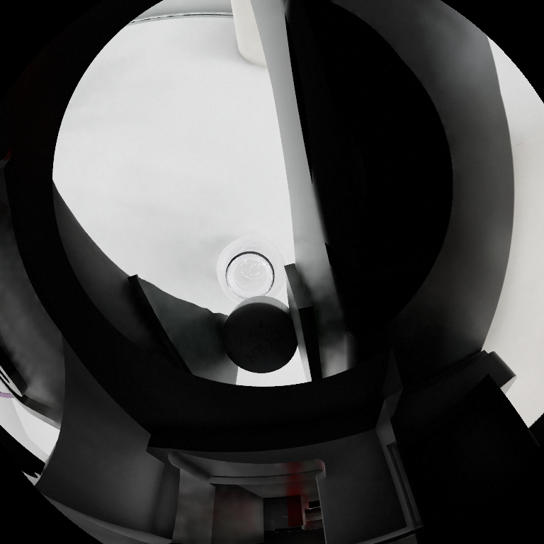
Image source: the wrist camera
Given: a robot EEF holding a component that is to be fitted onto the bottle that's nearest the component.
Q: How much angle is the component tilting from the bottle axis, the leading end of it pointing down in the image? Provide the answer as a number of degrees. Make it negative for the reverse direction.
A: 1.2

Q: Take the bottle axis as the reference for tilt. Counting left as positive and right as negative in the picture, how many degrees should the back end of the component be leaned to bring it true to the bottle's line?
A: -5.8°

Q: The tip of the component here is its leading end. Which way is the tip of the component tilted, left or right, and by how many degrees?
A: Right, 5.8 degrees

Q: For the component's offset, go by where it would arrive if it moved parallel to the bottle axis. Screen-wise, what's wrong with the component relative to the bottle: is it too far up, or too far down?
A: It's too far down on the screen.

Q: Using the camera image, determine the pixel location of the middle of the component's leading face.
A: [262, 329]

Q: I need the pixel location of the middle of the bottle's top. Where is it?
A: [249, 278]

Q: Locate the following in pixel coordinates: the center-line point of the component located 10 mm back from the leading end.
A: [260, 337]

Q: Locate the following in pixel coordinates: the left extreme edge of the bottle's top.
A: [227, 279]

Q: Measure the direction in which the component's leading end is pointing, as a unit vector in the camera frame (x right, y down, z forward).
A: [0.04, -0.07, 1.00]

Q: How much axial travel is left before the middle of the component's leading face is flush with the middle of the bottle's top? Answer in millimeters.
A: Hard to tell when looking along the axis: probably 27 to 40 mm. A look from the side would help.

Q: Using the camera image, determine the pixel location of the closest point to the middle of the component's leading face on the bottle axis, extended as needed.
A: [246, 287]

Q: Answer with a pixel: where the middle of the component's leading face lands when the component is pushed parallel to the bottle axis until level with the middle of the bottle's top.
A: [260, 310]

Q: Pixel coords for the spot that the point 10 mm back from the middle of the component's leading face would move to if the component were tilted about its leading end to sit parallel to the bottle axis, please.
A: [262, 337]
